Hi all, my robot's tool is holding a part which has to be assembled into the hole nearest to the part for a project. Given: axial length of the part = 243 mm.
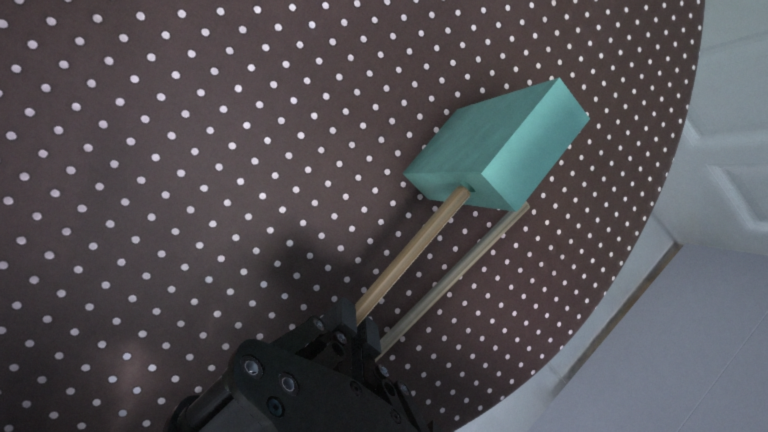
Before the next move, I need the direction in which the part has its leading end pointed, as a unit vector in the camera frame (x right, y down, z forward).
[0.66, -0.75, 0.07]
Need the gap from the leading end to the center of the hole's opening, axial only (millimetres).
1.9 mm
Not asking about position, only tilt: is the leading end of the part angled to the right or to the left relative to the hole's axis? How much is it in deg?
Right, 1.6 degrees
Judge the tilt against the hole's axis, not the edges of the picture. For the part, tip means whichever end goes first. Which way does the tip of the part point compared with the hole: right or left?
Right
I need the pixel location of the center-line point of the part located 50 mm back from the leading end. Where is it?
(387, 279)
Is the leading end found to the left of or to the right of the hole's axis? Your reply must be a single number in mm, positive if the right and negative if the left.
0.0
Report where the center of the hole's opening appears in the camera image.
(467, 186)
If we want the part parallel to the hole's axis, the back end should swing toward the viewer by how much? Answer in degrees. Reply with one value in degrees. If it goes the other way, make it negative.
3.8
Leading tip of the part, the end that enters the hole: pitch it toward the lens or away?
Away
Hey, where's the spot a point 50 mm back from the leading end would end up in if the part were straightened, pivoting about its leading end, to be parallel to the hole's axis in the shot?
(390, 281)
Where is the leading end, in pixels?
(465, 188)
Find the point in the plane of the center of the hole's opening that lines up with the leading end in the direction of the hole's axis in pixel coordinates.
(468, 185)
